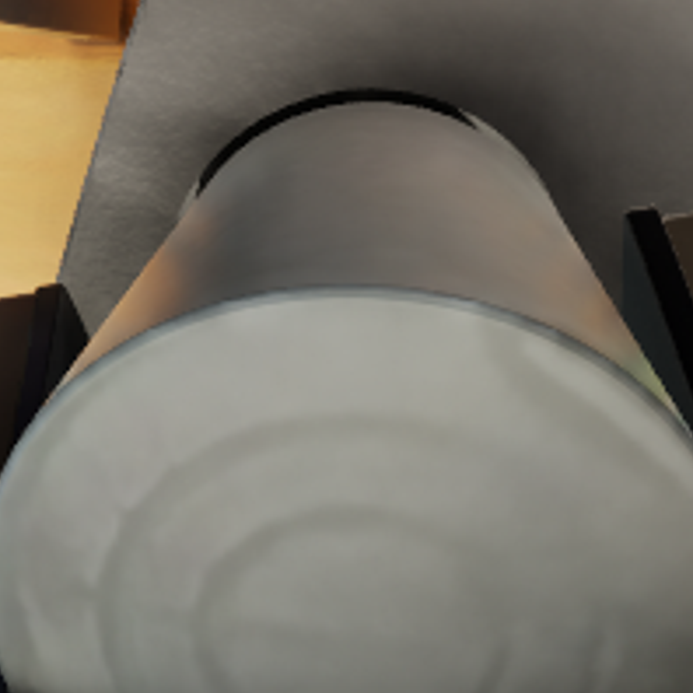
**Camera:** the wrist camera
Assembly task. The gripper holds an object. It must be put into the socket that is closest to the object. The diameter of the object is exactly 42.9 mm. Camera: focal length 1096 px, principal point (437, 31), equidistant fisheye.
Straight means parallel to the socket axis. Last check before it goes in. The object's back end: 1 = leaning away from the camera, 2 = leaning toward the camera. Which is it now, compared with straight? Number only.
1

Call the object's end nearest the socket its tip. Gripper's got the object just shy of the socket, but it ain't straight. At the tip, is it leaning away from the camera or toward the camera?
Toward

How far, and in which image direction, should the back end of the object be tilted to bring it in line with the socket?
6° to the right

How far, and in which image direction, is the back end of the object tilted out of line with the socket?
6° to the left
